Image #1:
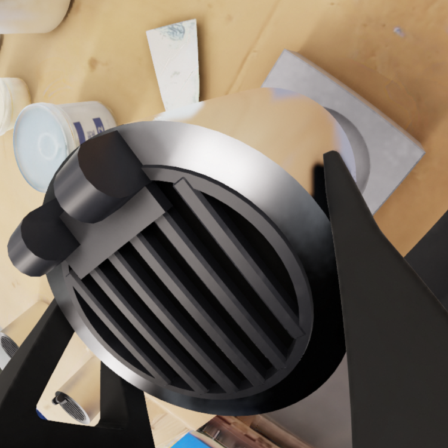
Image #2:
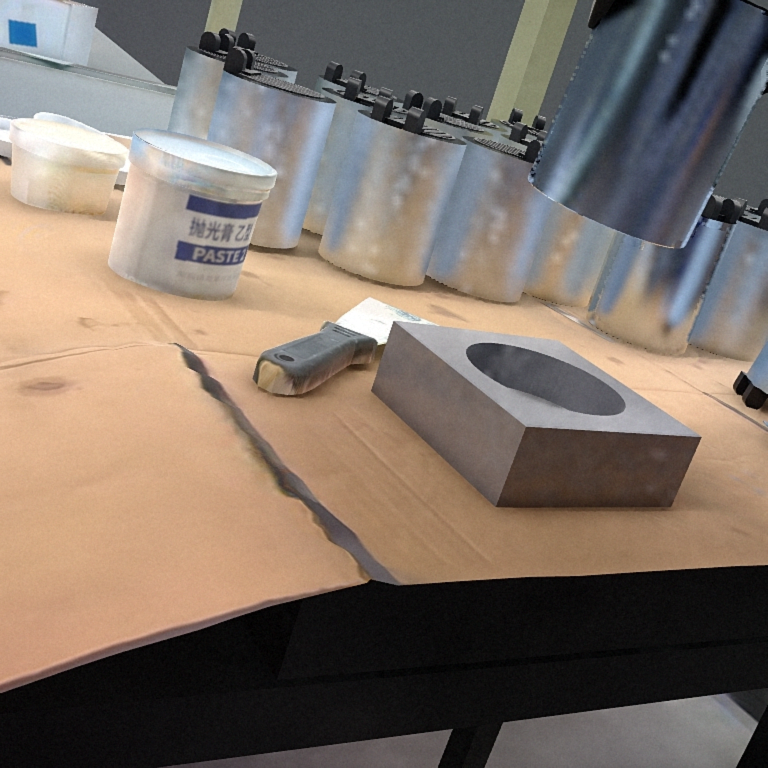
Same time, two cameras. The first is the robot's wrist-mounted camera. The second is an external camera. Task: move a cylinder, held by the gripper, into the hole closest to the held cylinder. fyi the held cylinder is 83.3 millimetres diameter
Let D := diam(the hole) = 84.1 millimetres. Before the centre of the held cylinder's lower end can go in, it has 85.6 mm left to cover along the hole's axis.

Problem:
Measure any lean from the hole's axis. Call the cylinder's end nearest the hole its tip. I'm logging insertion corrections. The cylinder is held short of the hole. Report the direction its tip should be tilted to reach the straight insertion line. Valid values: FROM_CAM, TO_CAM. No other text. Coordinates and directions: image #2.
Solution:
TO_CAM

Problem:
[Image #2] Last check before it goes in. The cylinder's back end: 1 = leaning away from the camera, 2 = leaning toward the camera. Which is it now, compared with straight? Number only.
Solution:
2

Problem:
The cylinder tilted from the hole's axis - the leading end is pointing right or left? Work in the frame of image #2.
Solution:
Left

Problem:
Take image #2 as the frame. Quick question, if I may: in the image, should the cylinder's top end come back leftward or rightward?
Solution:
It should come back 4° leftward.

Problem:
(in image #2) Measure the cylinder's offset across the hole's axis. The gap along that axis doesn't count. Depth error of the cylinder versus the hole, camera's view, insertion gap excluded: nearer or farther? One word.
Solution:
farther

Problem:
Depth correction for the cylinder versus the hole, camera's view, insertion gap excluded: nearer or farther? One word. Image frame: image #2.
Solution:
nearer
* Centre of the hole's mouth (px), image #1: [310, 164]
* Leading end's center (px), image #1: [269, 173]
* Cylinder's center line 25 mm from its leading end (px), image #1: [257, 189]
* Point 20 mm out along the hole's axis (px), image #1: [304, 171]
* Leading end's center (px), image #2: [605, 210]
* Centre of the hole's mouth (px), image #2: [545, 377]
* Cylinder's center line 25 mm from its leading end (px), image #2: [628, 163]
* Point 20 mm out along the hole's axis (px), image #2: [559, 341]
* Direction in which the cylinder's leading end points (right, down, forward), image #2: [-0.35, 0.86, 0.37]
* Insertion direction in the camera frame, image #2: [-0.29, 0.90, 0.33]
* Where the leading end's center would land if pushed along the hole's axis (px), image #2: [546, 368]
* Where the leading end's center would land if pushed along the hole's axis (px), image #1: [304, 143]
